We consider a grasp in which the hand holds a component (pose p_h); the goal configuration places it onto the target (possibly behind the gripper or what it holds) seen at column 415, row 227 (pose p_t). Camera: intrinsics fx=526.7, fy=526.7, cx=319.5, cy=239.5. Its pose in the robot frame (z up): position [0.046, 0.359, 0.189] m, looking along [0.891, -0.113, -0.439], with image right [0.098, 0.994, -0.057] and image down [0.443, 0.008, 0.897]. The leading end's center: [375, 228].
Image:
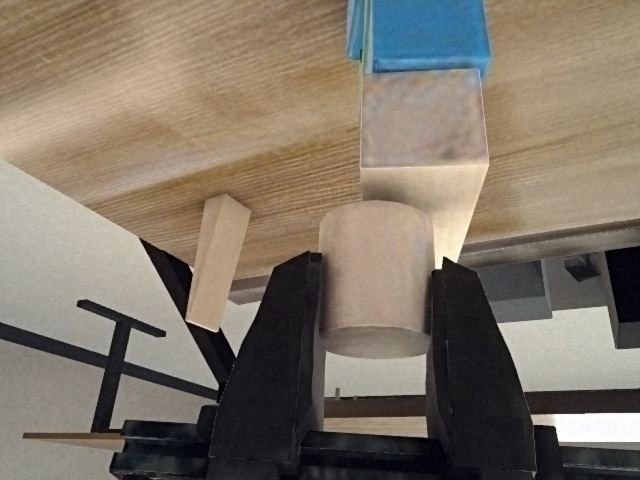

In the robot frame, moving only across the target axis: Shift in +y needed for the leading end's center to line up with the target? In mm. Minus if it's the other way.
11
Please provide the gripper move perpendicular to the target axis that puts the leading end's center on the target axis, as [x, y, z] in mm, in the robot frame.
[12.7, 10.8, 0.0]
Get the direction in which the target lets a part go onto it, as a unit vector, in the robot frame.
[0.00, 0.00, -1.00]
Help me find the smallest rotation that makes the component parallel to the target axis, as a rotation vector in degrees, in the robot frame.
[0, 0, 0]
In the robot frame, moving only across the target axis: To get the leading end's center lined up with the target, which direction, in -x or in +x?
+x
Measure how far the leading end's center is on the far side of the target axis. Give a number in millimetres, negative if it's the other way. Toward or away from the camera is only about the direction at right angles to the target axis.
-13
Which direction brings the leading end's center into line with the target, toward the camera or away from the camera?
away
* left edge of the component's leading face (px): [320, 229]
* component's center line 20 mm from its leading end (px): [375, 303]
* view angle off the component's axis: 62°
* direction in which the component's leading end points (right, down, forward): [0.05, -0.90, 0.44]
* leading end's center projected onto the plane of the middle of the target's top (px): [376, 204]
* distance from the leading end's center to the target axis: 17 mm
